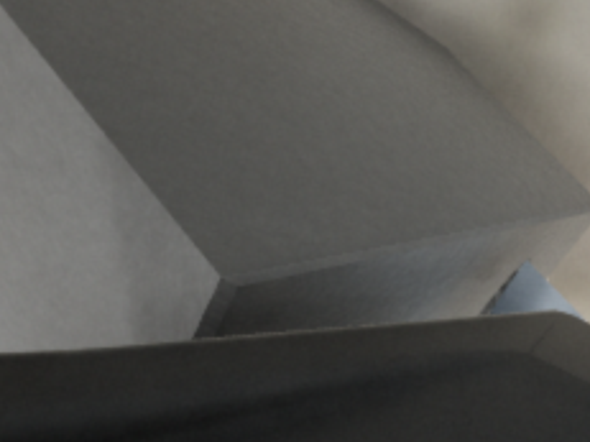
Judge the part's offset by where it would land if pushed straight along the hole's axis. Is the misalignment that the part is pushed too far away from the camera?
No
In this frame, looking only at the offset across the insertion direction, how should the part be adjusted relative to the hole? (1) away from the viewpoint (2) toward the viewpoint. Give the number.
1
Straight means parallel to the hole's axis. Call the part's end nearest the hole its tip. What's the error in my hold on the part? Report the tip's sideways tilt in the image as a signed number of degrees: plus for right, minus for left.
3°
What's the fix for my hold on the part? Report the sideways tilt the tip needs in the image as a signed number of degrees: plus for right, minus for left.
-3°
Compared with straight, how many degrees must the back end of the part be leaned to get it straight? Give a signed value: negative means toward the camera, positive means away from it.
+6°
